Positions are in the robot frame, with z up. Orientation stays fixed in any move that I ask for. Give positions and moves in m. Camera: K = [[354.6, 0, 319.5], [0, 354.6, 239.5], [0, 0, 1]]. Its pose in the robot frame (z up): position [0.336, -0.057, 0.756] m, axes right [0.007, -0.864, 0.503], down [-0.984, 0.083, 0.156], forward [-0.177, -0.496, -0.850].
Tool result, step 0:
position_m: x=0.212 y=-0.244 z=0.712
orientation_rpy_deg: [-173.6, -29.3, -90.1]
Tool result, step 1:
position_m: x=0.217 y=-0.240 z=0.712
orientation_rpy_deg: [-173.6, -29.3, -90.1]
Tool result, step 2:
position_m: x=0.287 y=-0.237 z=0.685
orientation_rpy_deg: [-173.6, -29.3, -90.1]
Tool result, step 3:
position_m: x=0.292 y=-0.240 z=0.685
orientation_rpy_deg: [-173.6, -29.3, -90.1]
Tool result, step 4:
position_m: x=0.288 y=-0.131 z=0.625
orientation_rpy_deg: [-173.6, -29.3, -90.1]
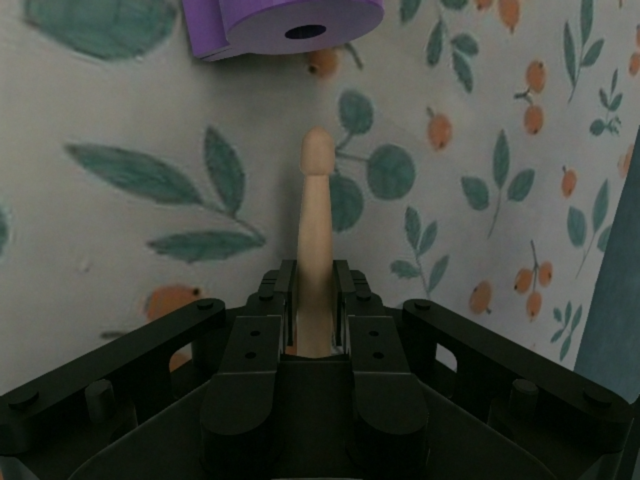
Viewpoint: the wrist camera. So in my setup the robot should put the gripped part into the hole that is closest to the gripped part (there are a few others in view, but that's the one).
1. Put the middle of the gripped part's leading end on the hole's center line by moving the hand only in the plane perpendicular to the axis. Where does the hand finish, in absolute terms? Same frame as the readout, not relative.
x=0.288 y=-0.129 z=0.629
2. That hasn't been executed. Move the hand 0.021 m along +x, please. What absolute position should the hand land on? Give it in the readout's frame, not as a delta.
x=0.309 y=-0.131 z=0.625
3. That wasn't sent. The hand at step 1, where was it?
x=0.217 y=-0.240 z=0.712
